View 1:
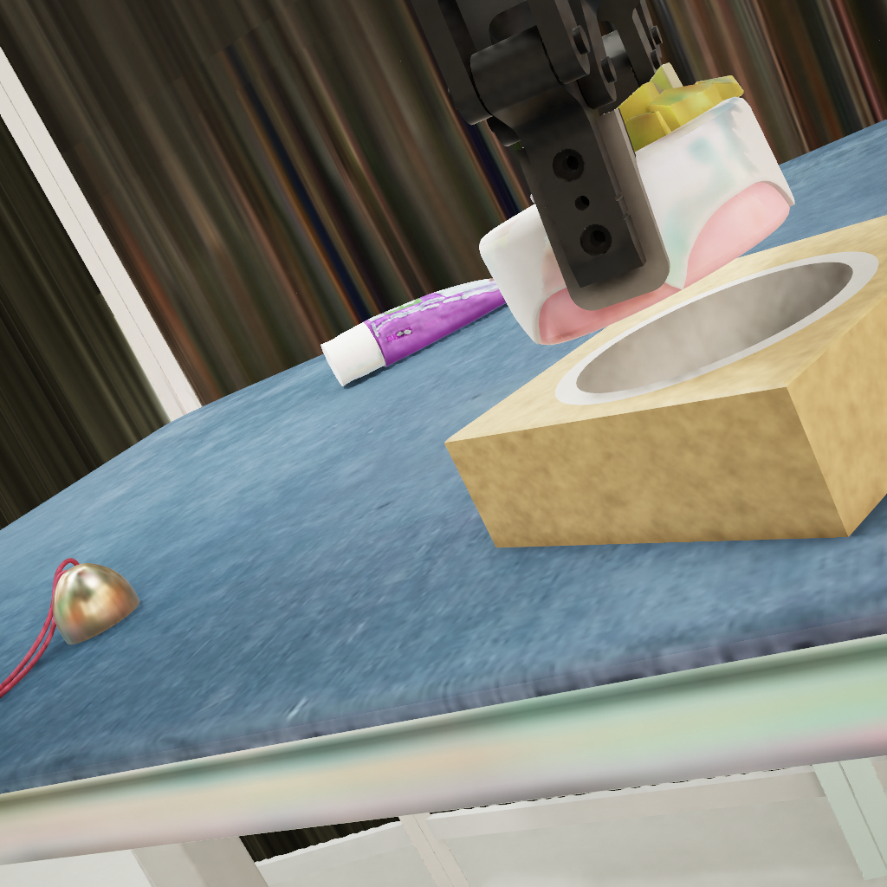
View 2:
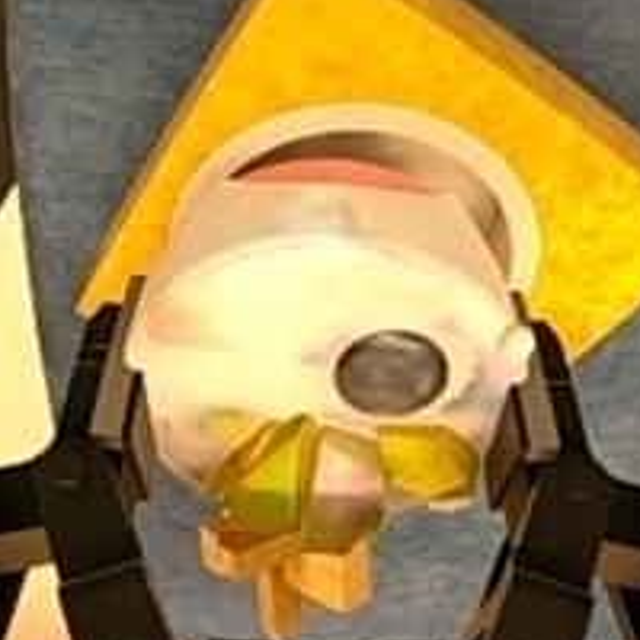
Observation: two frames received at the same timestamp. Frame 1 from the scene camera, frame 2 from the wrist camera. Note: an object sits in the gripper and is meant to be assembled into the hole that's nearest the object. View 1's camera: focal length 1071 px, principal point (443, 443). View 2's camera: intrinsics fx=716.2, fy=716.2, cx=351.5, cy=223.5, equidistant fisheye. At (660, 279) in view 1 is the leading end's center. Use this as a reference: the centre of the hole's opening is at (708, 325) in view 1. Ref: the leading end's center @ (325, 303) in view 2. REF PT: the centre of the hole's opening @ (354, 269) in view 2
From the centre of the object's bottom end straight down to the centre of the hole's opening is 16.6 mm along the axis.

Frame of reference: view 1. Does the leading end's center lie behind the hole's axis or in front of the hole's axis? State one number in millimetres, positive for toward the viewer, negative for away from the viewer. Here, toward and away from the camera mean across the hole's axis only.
5.4
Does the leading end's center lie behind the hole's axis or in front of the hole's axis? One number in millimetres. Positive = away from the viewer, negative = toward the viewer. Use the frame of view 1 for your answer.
-5.4
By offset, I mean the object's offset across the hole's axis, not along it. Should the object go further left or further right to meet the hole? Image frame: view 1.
right
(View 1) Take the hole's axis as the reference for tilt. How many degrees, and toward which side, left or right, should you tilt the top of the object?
4 degrees, right
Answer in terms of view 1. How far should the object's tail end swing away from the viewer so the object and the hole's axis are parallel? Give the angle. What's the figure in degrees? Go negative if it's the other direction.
-2
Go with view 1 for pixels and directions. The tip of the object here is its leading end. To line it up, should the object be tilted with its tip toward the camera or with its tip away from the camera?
Tilt it 2° with its tip away from the camera.
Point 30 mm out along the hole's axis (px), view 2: (355, 372)
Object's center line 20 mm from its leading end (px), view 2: (325, 374)
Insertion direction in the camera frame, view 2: [0.00, -0.61, 0.79]
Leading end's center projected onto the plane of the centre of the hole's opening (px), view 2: (327, 250)
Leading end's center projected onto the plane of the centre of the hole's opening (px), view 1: (686, 340)
